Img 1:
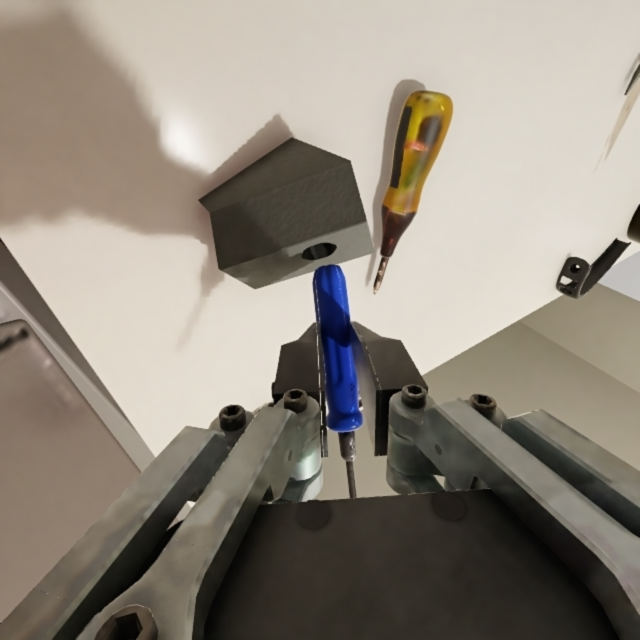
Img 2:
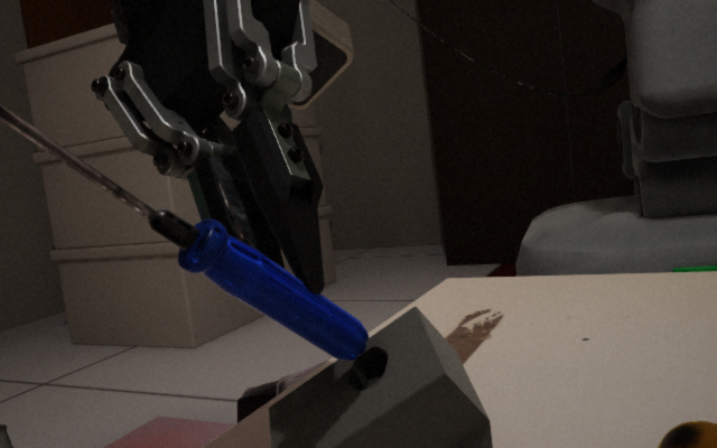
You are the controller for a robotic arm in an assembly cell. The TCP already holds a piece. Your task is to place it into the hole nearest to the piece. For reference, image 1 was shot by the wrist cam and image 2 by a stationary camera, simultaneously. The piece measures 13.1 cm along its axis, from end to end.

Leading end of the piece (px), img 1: [327, 266]
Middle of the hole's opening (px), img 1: [318, 251]
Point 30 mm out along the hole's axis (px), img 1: [334, 317]
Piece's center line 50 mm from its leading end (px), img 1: [340, 386]
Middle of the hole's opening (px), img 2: [367, 368]
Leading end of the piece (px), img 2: [357, 345]
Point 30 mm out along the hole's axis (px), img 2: [311, 314]
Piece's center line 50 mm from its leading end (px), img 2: [241, 269]
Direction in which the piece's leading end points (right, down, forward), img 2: [0.66, 0.53, 0.53]
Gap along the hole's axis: 8.5 mm
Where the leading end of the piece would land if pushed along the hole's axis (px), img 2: [372, 360]
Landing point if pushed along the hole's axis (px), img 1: [323, 248]
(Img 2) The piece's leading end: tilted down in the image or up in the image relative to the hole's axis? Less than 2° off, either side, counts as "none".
Up
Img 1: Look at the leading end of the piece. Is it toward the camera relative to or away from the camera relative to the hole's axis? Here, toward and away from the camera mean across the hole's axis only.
Toward
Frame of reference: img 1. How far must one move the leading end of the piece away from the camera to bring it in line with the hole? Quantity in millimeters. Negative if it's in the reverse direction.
2.3
